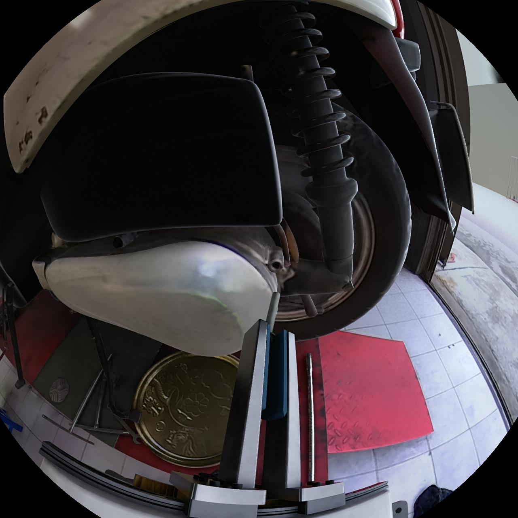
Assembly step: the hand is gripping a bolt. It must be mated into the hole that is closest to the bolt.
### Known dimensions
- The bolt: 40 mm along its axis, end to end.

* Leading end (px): (276, 293)
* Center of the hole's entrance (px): (275, 266)
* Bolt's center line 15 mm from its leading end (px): (272, 310)
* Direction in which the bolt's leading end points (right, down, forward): [0.22, -0.69, 0.69]
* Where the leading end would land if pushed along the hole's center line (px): (277, 264)
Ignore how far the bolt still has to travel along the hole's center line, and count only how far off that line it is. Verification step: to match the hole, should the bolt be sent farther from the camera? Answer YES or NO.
YES
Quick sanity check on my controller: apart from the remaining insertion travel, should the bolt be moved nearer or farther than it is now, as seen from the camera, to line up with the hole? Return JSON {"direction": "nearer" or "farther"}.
{"direction": "farther"}
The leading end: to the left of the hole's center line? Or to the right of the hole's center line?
Right
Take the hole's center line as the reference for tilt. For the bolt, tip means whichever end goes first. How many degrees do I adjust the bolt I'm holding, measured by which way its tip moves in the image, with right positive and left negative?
-7.1°
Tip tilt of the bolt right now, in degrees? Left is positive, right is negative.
-7.1°
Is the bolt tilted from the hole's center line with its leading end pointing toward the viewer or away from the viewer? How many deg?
Toward, 13.8 degrees
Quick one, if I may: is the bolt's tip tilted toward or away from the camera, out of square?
Toward
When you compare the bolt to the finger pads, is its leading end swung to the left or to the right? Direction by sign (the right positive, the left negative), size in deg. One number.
0.8
